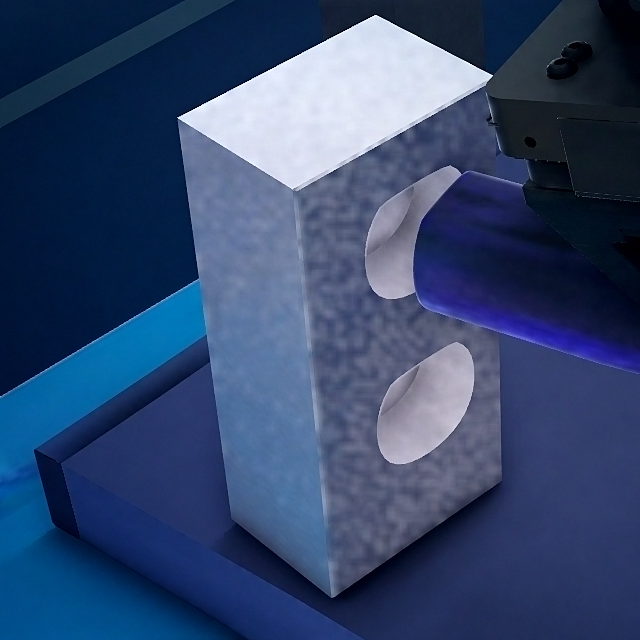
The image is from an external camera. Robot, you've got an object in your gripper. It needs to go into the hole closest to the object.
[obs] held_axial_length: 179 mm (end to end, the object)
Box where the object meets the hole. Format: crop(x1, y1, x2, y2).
crop(270, 90, 640, 460)
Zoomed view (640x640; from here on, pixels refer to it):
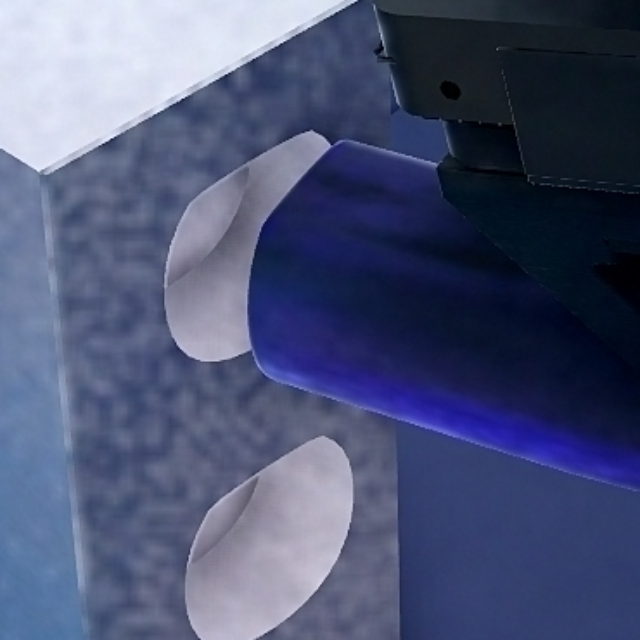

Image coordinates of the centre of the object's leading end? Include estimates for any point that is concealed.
(303, 258)

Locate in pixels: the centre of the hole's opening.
(256, 246)

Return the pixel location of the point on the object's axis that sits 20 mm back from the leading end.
(435, 296)

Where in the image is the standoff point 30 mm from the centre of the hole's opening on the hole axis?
(413, 341)

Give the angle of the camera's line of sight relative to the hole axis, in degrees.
53.2

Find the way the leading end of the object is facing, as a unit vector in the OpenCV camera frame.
[-0.85, -0.27, 0.46]

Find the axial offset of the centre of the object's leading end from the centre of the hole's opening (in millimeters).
6

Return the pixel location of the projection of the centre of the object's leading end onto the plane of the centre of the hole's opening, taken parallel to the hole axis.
(272, 239)

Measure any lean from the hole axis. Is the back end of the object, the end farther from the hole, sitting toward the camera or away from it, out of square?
Away from it

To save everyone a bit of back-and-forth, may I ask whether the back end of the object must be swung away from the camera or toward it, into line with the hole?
Toward

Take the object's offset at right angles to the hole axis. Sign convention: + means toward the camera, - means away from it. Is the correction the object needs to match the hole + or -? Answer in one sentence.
The correction is +.

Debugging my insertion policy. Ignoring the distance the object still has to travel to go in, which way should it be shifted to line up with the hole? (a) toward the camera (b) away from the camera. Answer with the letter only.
a

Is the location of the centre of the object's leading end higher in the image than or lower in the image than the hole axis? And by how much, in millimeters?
2 mm higher

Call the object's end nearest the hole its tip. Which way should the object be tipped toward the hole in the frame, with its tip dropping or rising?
rising

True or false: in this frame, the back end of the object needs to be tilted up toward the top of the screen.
False

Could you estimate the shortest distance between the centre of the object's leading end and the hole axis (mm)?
3
